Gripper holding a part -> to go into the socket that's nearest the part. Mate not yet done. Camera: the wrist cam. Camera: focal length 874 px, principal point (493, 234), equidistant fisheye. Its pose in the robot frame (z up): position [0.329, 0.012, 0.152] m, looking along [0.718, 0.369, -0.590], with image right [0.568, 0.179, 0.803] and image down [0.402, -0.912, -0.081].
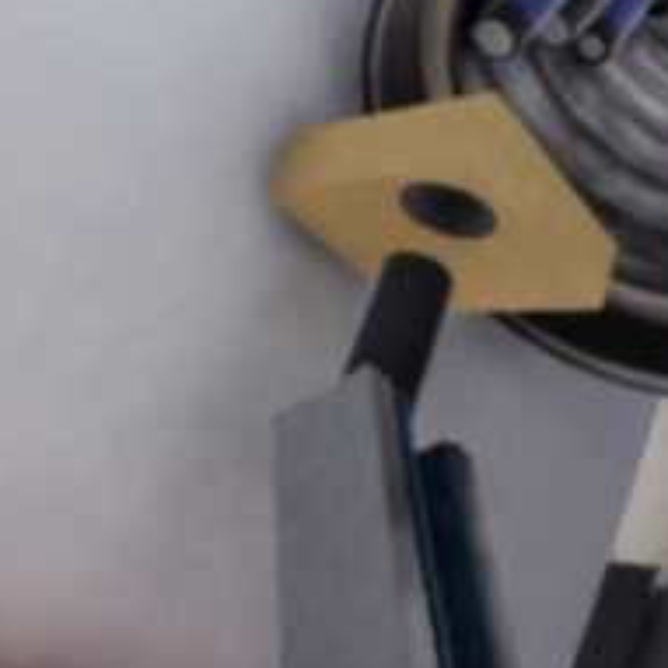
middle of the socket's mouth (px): (447, 211)
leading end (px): (419, 267)
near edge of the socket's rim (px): (454, 191)
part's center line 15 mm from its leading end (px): (396, 335)
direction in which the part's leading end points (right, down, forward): [0.23, -0.77, 0.59]
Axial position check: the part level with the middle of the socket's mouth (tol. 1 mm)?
no
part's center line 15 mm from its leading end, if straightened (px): (394, 339)
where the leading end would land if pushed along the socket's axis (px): (433, 226)
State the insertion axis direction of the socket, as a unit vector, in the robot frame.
[0.14, 0.99, 0.00]
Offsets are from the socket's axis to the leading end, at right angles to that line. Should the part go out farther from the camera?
No
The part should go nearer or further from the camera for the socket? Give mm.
Nearer, 8 mm.
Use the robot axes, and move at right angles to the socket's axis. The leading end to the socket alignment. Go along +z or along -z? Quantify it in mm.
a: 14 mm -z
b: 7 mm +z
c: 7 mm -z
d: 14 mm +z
b
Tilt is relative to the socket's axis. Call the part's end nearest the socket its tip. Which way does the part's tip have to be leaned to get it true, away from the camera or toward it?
Toward
